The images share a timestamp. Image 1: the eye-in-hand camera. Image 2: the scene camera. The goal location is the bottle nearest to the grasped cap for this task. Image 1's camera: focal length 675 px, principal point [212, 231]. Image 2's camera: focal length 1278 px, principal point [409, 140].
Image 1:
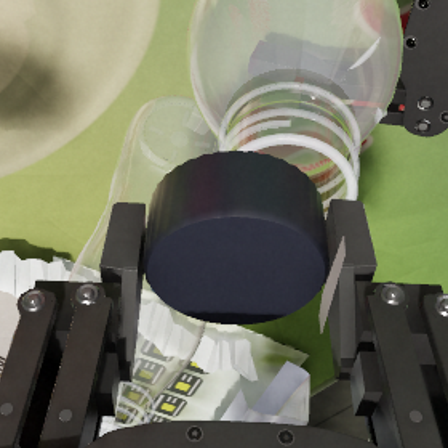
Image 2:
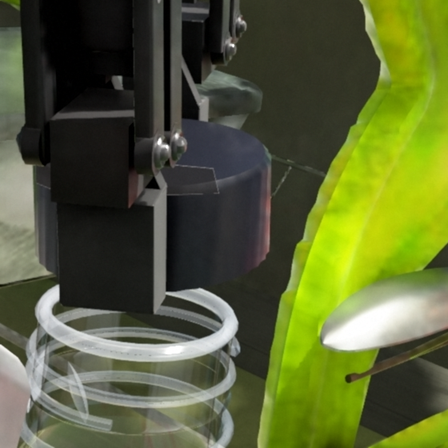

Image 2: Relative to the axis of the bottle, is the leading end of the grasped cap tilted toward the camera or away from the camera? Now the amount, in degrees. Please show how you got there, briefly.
Leading end at [154, 245]
10 mm back along its center line: [154, 192]
If it were straight, that would be at [160, 191]
The difference has a component of 1.2 px toward the camera
At about 1.58 px/mm, that's 1.2 / 1.58 = 0.8 mm
Its back end leans asin(0.8 / 10) = 5° that way, so its leading end points away from the camera
Answer: away, 5 degrees

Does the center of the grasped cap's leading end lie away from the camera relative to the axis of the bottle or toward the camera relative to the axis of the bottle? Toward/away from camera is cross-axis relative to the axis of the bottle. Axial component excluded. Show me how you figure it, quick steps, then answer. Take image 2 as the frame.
Image 2: leading end at [154, 245], bottle at [139, 308]
Image 1: leading end at [235, 214], bottle at [285, 195]
Let g be the gap along the axis, d the offset away from image 2's camera, and s the offset to the right in image 2
s ≈ 1.3 mm
In image 2 it looks 11.1 mm out along the axis: 0.93 g + 0.36 d = 11.1
In image 1 it looks -11.3 mm across the axis (right is positive): -0.99 d - 0.13 s = -11.3
Solving: g = 7.6 mm, d = 11.2 mm
Answer: away

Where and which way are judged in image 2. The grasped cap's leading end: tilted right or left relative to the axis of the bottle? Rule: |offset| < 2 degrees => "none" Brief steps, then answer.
Leading end at [154, 245]
10 mm back along its center line: [154, 192]
If it were straight, that would be at [160, 191]
The difference has a component of 6.5 px left
At about 5.85 px/mm, that's 6.5 / 5.85 = 1.1 mm
Its back end leans asin(1.1 / 10) = 6° that way, so its leading end points right
Answer: right

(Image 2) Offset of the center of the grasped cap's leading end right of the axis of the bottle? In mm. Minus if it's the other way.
1.3
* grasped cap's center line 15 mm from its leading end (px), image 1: [235, 266]
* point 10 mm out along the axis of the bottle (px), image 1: [284, 224]
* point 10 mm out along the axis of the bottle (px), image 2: [145, 251]
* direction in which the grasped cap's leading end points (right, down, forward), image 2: [-0.06, 0.95, 0.30]
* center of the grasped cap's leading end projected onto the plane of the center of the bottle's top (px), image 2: [149, 285]
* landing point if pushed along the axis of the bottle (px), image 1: [238, 193]

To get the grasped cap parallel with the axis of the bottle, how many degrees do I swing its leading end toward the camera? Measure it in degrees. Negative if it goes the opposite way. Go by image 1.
-6

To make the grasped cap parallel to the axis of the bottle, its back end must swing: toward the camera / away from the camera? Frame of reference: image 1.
toward
